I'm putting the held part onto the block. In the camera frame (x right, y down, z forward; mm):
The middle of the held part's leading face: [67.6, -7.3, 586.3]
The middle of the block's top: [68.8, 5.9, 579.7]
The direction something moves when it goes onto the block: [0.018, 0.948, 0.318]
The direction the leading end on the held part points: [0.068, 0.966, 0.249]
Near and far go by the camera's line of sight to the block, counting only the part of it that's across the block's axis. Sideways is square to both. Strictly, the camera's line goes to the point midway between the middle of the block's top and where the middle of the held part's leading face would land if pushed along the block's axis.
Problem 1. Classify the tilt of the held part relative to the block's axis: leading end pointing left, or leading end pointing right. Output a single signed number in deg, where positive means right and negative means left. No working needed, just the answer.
3
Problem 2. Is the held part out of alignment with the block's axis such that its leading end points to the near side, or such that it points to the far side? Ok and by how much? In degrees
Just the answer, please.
Near side, 4°
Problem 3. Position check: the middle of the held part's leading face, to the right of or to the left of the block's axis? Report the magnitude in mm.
Left, 2.2 mm
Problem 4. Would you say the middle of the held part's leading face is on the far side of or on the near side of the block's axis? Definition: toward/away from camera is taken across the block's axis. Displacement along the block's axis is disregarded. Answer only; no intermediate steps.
Far side
